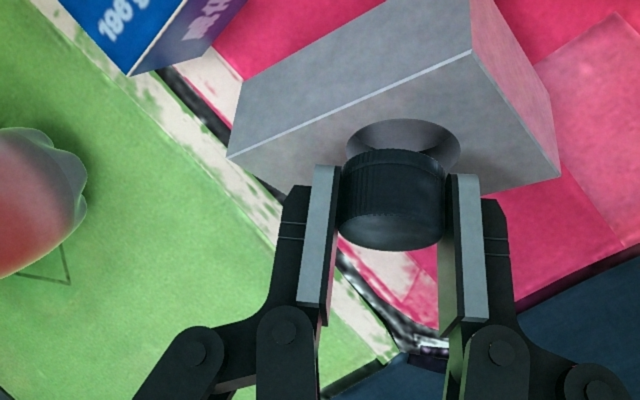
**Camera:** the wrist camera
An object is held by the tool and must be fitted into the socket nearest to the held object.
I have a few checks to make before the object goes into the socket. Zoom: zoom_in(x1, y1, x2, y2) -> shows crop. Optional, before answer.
zoom_in(300, 70, 550, 320)
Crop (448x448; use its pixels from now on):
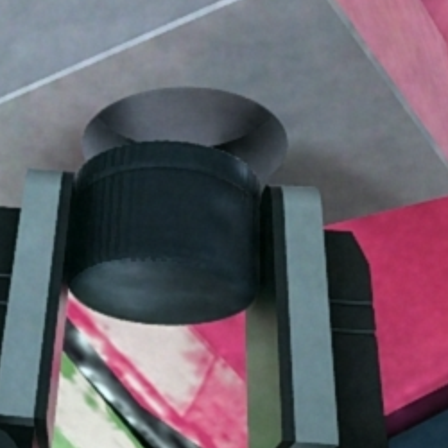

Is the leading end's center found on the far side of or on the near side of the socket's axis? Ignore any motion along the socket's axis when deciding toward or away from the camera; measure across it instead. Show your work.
Leading end at (166, 186), socket at (182, 149)
Gap along the axis ≈ 8.1 mm
Pushed straight in, it lands at (167, 141)
Its miss has a component of 7.7 px to the near side
Scale that way ≈ 3.54 px/mm
Offset = 7.7 / 3.54 = 2.2 mm
Final answer: near side

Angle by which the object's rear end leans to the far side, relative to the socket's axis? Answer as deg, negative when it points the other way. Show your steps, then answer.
If it were straight, the object would be seen about 59° from end-on
It's seen about 62° from end-on
Its rear end leans 62 - 59 = 3° to the far side, so its leading end points to the near side
Final answer: 3

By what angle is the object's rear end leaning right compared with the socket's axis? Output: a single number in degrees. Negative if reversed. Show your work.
Leading end at (166, 186)
10 mm back along its center line: (163, 245)
If it were straight, that would be at (164, 244)
The difference has a component of 0.5 px left
At about 6.83 px/mm, that's 0.5 / 6.83 = 0.1 mm
Its rear end leans asin(0.1 / 10) = 1° that way, so its leading end points right
Final answer: -1

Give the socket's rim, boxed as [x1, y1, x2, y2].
[81, 87, 287, 201]

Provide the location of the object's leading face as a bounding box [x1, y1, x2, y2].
[74, 137, 261, 226]

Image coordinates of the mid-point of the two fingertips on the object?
(162, 245)

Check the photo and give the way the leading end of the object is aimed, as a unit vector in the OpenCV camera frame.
[0.10, -0.90, 0.42]

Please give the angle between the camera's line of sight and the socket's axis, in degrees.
56°

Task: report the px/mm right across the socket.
6.4
